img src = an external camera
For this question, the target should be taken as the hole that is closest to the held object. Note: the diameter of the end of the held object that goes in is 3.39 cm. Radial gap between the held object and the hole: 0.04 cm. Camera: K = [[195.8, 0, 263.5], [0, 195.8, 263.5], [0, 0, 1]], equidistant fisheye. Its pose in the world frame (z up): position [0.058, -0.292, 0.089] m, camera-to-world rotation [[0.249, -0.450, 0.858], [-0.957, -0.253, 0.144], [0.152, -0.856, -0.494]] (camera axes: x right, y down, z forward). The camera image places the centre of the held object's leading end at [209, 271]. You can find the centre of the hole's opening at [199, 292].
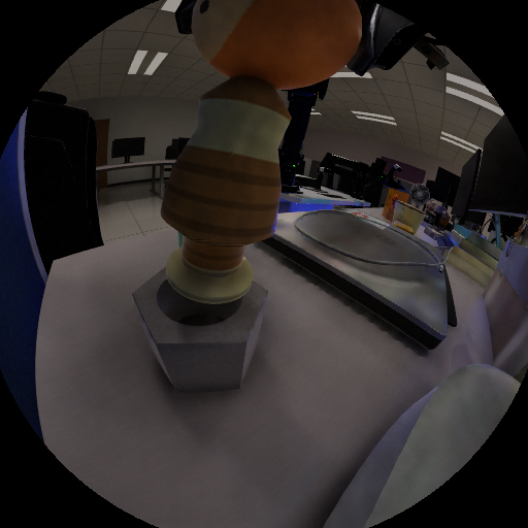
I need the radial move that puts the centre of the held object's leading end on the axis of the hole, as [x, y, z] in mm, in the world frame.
[1.4, 5.4, 0.0]
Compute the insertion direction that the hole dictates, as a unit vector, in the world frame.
[0.00, 0.00, -1.00]
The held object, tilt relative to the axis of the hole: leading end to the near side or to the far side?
Far side
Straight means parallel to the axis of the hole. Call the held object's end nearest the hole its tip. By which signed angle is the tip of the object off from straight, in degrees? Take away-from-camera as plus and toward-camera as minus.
+4.1°
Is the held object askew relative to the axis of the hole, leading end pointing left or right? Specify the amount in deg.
Left, 6.0°
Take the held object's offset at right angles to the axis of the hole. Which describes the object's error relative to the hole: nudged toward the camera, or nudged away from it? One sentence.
It's nudged toward the camera.
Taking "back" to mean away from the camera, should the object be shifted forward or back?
back
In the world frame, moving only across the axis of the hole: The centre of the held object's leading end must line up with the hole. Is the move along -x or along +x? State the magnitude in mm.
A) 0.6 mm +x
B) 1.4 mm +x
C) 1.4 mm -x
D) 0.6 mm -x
B
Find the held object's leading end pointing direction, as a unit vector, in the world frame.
[0.01, 0.13, -0.99]
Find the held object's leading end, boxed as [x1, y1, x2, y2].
[166, 249, 251, 303]
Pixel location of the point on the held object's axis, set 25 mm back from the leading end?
[221, 201]
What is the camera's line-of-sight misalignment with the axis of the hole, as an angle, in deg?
50.7°
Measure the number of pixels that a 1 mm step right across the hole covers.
2.5
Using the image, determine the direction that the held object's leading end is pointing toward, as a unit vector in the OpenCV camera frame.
[-0.27, 0.81, 0.52]
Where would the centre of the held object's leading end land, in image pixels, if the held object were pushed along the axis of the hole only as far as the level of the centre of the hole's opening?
[209, 298]
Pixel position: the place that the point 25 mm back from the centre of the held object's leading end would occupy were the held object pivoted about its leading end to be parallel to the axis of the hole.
[212, 199]
